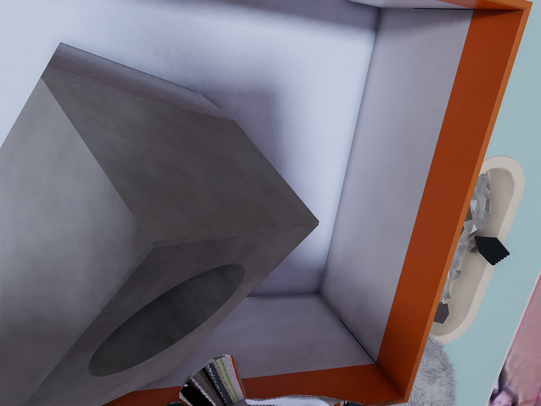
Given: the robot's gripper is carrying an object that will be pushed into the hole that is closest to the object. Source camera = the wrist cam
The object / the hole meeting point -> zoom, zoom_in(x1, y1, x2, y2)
zoom_in(80, 126, 360, 406)
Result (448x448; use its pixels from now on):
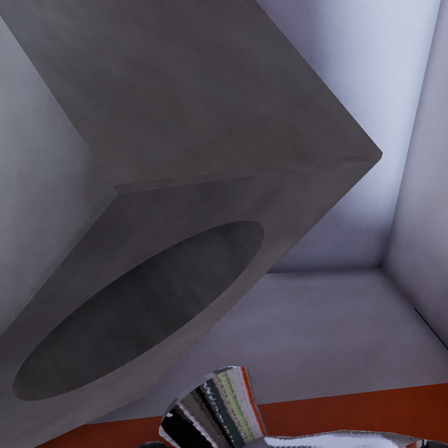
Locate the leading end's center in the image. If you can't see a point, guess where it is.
x=201, y=395
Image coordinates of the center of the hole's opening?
x=148, y=311
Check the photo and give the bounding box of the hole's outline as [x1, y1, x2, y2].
[12, 221, 263, 401]
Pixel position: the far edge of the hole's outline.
x=165, y=338
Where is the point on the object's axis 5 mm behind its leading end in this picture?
x=222, y=429
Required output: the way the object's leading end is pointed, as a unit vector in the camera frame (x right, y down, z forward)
[-0.59, -0.65, 0.48]
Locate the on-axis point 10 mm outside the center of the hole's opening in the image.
x=191, y=378
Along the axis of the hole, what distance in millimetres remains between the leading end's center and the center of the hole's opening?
12 mm
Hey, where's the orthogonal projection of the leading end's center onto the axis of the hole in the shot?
x=200, y=393
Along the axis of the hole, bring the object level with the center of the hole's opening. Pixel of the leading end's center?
x=149, y=315
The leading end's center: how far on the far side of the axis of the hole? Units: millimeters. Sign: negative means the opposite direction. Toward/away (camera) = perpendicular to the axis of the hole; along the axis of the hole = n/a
2
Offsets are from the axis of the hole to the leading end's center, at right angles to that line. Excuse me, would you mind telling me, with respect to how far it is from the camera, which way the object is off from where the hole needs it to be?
Too far from the camera
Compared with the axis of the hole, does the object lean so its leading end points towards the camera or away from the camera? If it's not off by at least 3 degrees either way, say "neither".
away
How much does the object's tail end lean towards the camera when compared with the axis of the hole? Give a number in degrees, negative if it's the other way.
10
